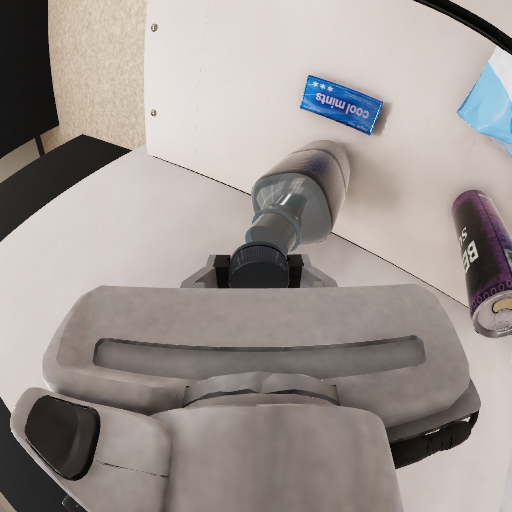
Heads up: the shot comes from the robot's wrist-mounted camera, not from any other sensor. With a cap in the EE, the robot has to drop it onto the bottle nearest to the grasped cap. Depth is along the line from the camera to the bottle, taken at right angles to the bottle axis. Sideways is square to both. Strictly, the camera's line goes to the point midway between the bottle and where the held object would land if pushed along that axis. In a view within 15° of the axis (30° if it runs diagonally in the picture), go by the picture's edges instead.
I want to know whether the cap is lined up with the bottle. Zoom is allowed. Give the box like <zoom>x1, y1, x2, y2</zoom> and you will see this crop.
<zoom>210, 210, 310, 310</zoom>
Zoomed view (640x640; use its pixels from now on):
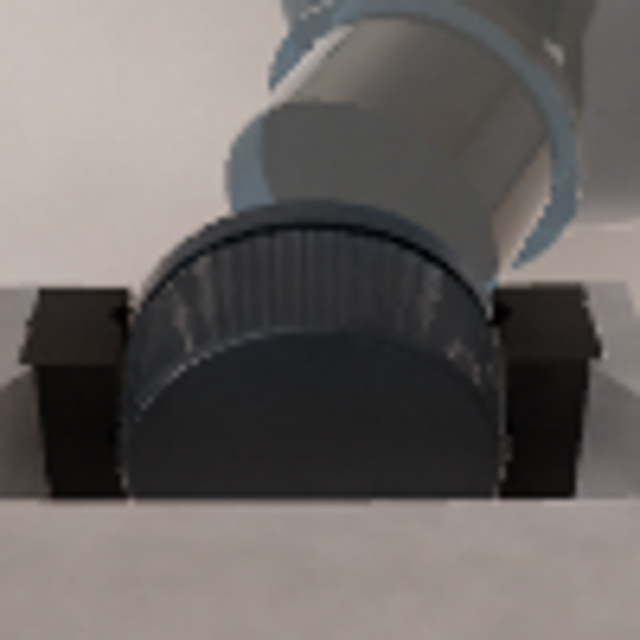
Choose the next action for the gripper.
Swing the cap's back end 22° left and 16° away from the camera, pivoting on its leading end. Shift the cap 3.5 mm left and 6.6 mm towards the camera. Then guide it straight on.
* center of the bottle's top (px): [357, 226]
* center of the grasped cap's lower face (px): [311, 349]
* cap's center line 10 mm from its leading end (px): [312, 414]
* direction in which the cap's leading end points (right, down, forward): [0.00, -0.63, 0.77]
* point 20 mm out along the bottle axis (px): [271, 346]
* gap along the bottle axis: 12.1 mm
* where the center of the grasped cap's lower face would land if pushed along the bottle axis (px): [360, 278]
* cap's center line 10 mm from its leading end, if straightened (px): [268, 412]
